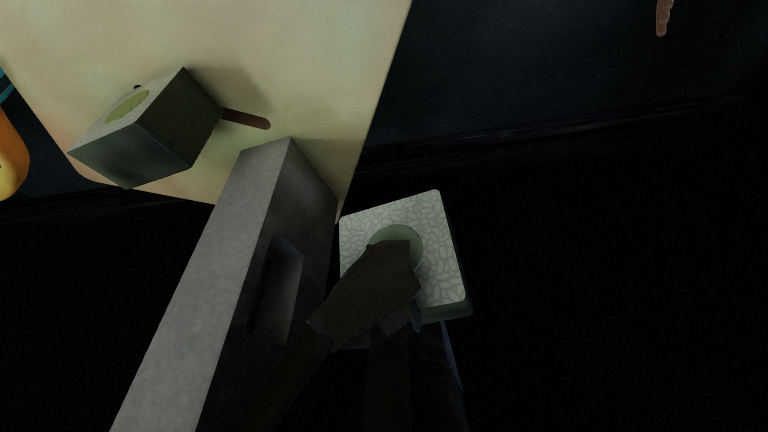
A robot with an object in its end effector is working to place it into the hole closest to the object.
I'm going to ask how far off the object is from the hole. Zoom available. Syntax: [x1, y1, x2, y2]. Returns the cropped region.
[180, 92, 520, 432]
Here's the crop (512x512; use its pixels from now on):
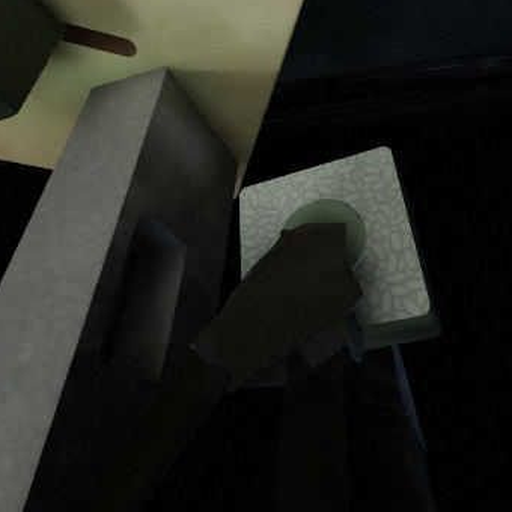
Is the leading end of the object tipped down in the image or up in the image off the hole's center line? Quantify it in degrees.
5 degrees down
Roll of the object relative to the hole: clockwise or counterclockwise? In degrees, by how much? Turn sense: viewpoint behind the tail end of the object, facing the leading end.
7 degrees counterclockwise
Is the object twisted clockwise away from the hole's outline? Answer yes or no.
No
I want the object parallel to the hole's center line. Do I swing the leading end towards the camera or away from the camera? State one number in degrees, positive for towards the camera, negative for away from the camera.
-1
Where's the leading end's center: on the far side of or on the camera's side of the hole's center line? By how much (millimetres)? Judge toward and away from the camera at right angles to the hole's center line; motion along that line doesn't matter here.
0.6 mm to the camera's side
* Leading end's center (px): (261, 276)
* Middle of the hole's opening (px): (150, 292)
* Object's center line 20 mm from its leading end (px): (341, 256)
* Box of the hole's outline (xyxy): [96, 206, 187, 383]
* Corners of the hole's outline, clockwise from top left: (140, 206), (187, 247), (159, 383), (96, 358)
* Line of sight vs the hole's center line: 53 degrees
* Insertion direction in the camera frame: [-0.94, 0.18, 0.28]
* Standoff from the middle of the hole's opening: 31.7 mm
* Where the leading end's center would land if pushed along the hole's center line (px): (148, 291)
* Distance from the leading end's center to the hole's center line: 0.6 mm
